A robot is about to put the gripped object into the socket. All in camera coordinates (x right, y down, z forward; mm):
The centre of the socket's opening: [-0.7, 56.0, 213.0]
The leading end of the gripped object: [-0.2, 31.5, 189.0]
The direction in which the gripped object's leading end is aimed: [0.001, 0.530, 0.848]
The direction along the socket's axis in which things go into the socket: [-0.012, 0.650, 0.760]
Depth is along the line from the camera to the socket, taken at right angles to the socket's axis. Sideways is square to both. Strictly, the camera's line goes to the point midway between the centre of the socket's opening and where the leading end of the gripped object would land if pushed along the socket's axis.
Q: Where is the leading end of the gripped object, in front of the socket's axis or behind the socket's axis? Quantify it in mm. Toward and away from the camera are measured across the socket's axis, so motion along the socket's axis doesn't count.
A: 3 mm behind

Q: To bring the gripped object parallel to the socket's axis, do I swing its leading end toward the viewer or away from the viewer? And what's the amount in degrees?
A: 9° toward

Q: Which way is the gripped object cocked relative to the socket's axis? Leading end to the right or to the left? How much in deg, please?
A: 1° right
